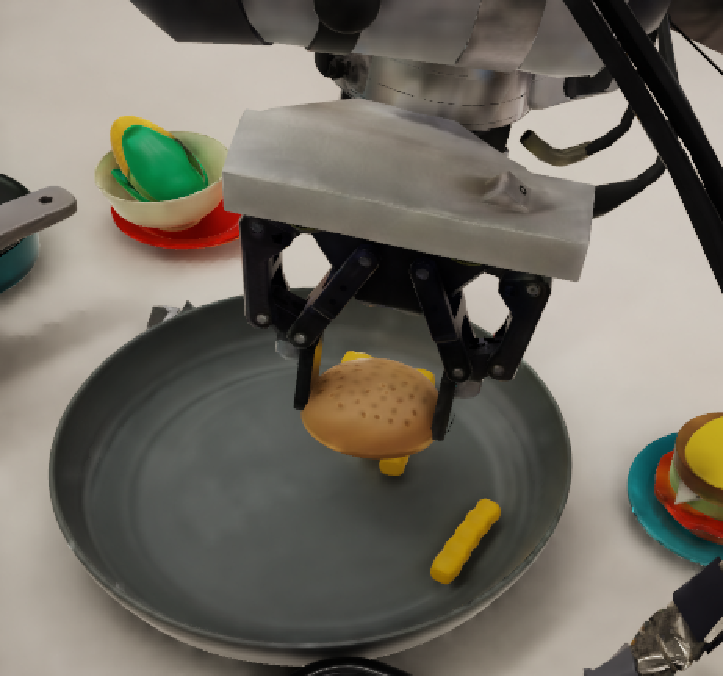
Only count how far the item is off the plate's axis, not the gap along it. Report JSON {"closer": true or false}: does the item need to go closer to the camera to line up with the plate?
{"closer": true}
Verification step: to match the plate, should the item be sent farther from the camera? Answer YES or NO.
NO
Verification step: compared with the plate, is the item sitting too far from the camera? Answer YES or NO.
YES
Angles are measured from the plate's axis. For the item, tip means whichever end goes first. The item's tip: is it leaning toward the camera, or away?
toward
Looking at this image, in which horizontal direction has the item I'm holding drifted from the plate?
To the right.
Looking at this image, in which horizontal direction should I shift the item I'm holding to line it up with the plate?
To the left.
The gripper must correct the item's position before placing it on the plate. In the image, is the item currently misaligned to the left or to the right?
To the right
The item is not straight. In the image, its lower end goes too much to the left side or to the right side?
left
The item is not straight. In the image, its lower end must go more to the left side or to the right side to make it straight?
right
